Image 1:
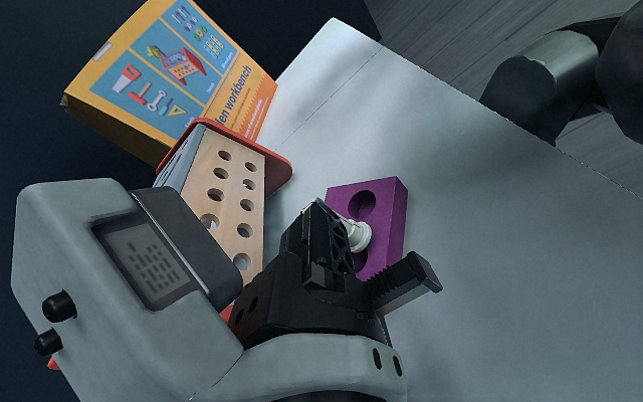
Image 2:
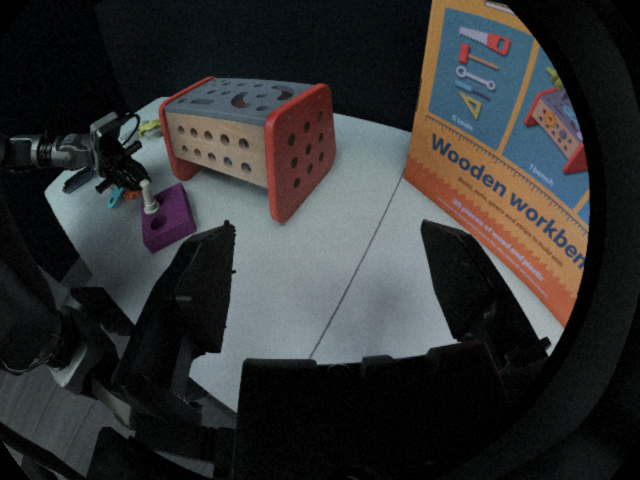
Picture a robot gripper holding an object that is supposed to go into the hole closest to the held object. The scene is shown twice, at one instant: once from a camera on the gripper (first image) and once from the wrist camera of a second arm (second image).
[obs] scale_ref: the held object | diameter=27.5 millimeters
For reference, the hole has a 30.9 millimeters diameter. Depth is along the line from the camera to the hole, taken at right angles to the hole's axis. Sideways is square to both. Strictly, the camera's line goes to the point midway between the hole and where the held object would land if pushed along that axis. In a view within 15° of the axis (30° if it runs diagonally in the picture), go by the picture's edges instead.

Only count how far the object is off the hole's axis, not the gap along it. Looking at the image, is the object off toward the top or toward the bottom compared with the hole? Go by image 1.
It's off toward the top of the image.
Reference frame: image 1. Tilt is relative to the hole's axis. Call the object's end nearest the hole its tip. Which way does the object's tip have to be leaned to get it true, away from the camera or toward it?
Away
